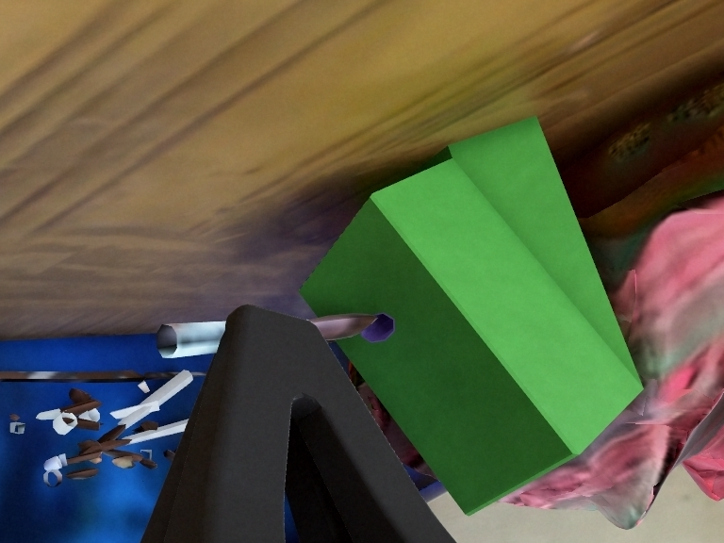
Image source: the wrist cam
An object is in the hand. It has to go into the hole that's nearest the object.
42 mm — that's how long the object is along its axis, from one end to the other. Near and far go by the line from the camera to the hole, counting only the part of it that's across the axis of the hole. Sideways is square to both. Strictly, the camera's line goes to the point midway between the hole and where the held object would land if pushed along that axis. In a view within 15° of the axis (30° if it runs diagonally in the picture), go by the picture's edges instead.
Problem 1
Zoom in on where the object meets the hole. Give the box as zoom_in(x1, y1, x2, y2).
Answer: zoom_in(300, 290, 440, 430)
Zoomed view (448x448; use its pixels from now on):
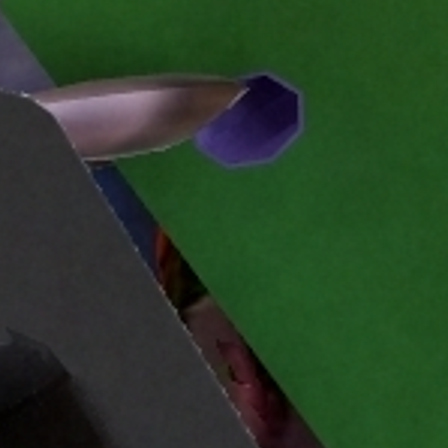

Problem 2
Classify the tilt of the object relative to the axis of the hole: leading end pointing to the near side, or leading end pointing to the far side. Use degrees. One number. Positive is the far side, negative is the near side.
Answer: 14

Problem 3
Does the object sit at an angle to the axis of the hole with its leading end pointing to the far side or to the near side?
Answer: Far side

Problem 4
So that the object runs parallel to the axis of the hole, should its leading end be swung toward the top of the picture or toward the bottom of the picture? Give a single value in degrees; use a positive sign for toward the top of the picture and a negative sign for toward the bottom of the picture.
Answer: 16

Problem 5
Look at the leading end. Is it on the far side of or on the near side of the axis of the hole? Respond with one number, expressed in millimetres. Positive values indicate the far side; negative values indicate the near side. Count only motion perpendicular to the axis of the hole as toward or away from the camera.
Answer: -1

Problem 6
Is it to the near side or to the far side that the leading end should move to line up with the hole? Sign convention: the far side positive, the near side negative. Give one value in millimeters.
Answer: 1
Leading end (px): x=215, y=112
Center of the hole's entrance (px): x=247, y=120
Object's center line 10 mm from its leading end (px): x=91, y=122
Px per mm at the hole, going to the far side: 11.7
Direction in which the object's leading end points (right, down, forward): [0.64, 0.00, 0.77]
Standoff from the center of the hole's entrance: 3 mm
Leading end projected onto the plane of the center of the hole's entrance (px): x=246, y=93
